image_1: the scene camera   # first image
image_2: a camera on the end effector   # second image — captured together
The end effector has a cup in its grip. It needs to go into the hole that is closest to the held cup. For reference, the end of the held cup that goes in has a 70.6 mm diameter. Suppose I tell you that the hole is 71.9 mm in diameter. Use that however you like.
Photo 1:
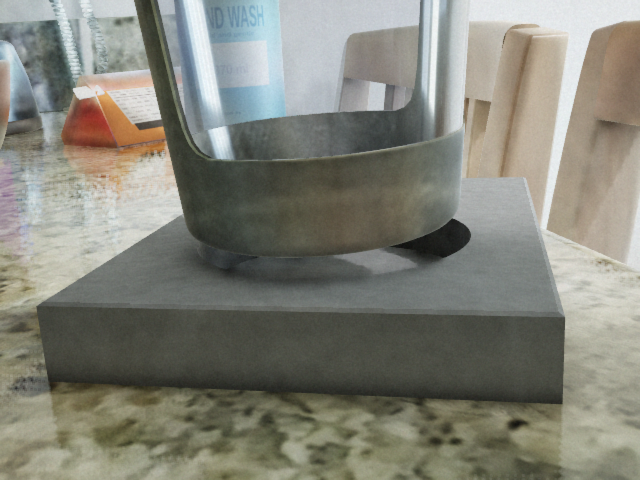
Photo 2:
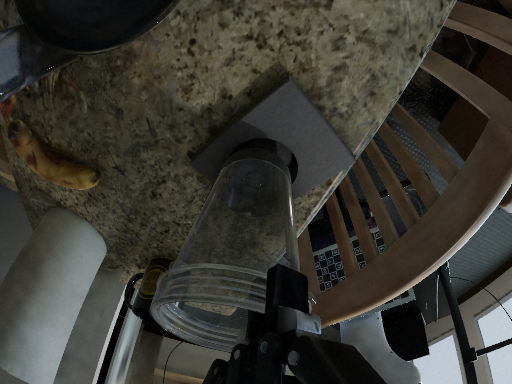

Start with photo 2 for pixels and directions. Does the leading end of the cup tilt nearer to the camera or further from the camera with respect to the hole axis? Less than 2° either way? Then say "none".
none

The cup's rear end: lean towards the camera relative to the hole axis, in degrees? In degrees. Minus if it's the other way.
-0.6

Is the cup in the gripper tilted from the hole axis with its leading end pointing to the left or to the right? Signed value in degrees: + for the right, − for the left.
2.0

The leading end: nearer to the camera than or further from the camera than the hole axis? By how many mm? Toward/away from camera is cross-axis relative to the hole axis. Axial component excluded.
4.7 mm further

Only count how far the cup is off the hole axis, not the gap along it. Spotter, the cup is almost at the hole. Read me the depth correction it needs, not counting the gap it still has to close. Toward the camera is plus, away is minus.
+4.7 mm
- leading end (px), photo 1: (323, 218)
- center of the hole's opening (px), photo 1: (333, 235)
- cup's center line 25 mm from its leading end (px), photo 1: (315, 120)
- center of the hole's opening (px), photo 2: (262, 169)
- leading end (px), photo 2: (256, 176)
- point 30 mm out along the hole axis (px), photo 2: (260, 188)
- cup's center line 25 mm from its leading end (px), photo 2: (253, 192)
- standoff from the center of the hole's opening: 6.5 mm
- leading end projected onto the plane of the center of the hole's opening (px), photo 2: (256, 172)
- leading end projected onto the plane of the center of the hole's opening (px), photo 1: (324, 243)
